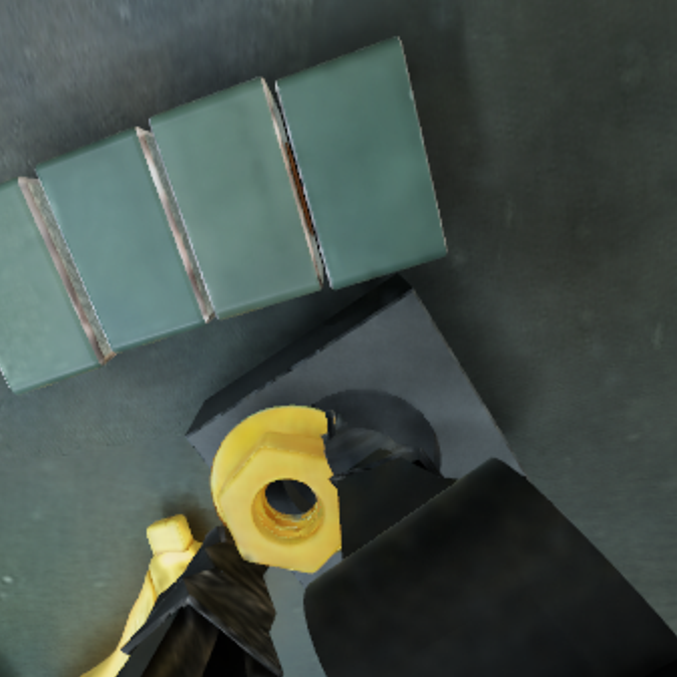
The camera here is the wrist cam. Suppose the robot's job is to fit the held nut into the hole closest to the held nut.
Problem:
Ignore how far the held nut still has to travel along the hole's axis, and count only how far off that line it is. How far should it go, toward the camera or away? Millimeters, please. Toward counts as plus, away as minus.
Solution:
-1.7 mm
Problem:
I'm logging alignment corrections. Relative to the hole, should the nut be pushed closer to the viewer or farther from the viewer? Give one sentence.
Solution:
It should be pushed farther from the viewer.
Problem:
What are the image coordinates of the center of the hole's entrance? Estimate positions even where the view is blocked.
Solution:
[359, 465]
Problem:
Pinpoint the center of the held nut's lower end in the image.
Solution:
[293, 485]
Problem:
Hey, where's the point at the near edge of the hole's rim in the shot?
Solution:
[358, 389]
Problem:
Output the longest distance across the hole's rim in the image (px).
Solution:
161 px
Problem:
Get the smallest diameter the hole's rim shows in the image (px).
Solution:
144 px
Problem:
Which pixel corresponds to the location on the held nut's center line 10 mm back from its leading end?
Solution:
[288, 506]
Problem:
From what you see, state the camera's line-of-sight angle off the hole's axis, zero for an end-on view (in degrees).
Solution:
26°
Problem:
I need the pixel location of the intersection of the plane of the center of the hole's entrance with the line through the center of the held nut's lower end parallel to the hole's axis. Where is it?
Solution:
[295, 460]
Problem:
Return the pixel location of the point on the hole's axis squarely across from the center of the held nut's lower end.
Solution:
[363, 491]
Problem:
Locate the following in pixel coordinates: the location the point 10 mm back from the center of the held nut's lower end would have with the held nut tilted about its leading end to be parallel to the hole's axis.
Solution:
[291, 509]
